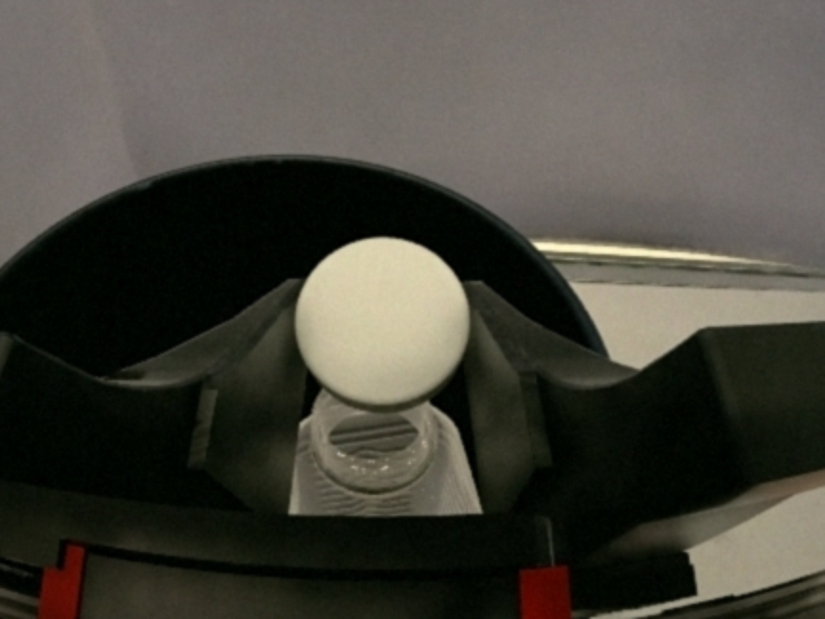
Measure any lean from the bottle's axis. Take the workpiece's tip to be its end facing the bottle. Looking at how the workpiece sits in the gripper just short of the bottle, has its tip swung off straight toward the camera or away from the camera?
Its tip has swung 23° away from the camera.

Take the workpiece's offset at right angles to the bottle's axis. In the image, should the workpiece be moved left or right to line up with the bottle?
Left

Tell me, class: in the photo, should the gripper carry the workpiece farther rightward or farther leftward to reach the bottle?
It should carry it farther leftward.

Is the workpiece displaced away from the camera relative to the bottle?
No
